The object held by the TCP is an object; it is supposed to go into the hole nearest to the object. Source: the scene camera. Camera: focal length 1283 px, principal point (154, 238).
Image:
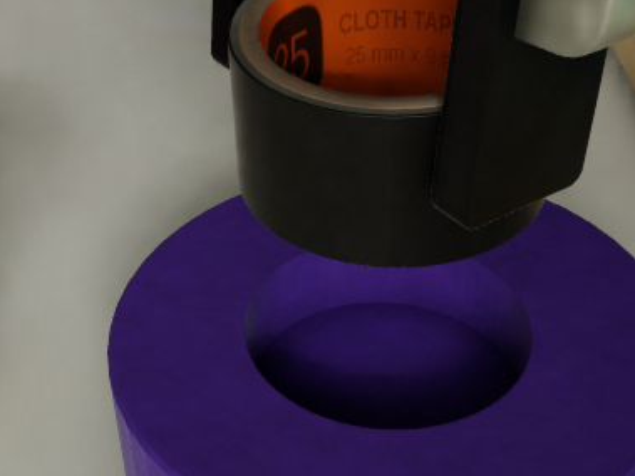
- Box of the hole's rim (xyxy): [244, 238, 531, 429]
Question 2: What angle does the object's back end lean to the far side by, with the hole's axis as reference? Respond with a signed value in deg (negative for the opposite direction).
-0.6
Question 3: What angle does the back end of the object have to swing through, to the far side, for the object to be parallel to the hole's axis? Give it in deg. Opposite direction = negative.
0.6
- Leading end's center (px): (389, 172)
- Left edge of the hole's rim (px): (243, 322)
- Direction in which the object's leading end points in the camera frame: [0.10, 0.78, 0.62]
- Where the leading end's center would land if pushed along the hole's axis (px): (387, 326)
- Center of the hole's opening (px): (385, 325)
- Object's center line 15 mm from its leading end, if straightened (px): (391, 88)
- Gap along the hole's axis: 31.6 mm
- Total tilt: 0.6 degrees
